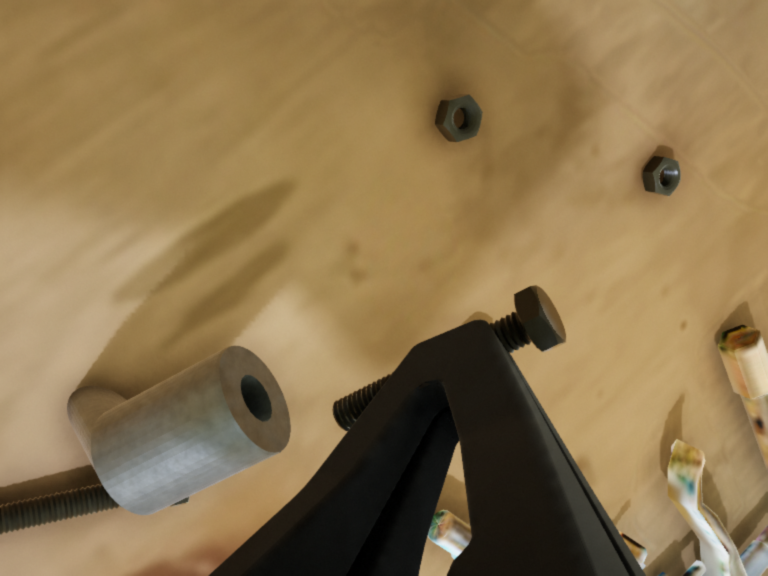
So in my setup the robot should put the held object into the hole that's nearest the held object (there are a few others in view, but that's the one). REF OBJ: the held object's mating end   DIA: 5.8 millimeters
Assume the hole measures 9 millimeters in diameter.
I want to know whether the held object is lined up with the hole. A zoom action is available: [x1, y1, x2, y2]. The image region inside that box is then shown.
[180, 350, 390, 560]
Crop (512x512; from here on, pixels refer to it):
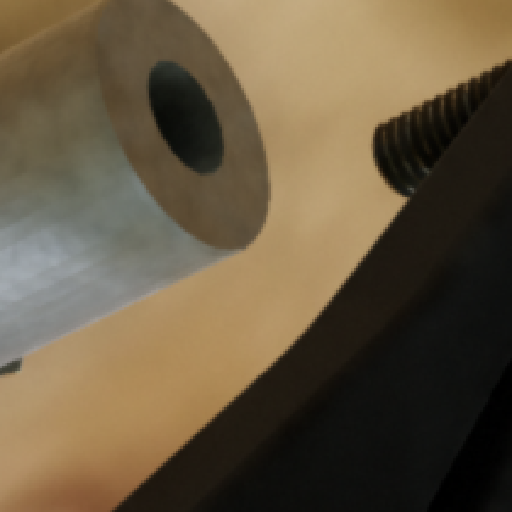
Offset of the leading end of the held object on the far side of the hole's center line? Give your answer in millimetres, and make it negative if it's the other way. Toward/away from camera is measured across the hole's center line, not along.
0
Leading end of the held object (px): [393, 163]
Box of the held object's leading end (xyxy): [368, 125, 417, 201]
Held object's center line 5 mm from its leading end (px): [450, 134]
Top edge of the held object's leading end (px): [374, 125]
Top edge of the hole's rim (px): [159, 60]
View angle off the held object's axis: 63°
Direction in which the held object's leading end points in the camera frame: [-0.82, 0.45, 0.35]
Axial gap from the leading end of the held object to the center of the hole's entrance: 13 mm
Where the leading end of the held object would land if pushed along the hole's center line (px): [244, 235]
